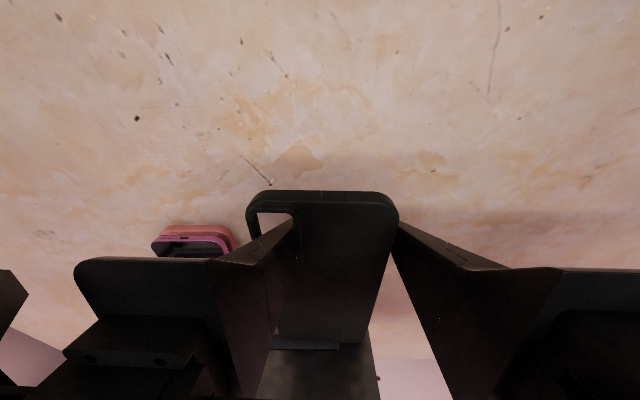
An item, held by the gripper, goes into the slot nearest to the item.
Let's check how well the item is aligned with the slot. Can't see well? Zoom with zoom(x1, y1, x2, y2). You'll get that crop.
zoom(190, 100, 470, 380)
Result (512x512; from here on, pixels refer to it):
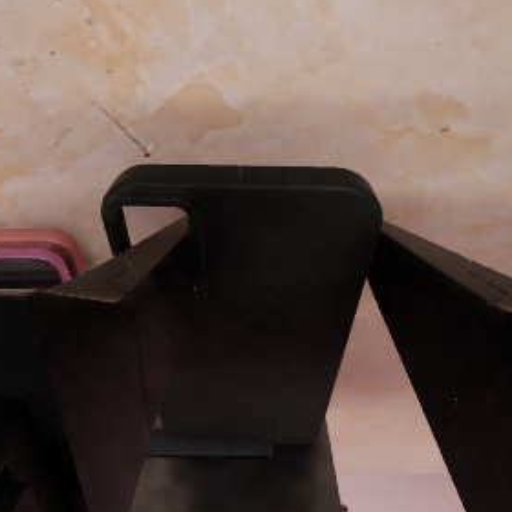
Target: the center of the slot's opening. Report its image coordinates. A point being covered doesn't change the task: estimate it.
[194, 442]
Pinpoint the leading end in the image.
[240, 430]
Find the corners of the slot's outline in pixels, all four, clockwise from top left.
[121, 428], [270, 428], [272, 458], [114, 457]
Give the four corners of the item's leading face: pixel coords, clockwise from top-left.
[181, 415], [301, 421], [303, 445], [177, 439]
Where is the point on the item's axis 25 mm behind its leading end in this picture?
[240, 406]
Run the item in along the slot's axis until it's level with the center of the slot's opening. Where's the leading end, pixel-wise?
[241, 434]
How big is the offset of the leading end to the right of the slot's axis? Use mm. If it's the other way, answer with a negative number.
23.4
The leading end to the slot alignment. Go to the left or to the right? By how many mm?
Left, 23.4 mm
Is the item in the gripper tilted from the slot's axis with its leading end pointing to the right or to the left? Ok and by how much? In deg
Left, 1 degree
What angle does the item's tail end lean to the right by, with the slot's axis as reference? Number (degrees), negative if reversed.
1
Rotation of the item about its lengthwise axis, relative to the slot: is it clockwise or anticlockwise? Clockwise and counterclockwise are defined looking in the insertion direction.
Clockwise
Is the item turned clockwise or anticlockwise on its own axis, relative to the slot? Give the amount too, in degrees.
Clockwise, 2 degrees
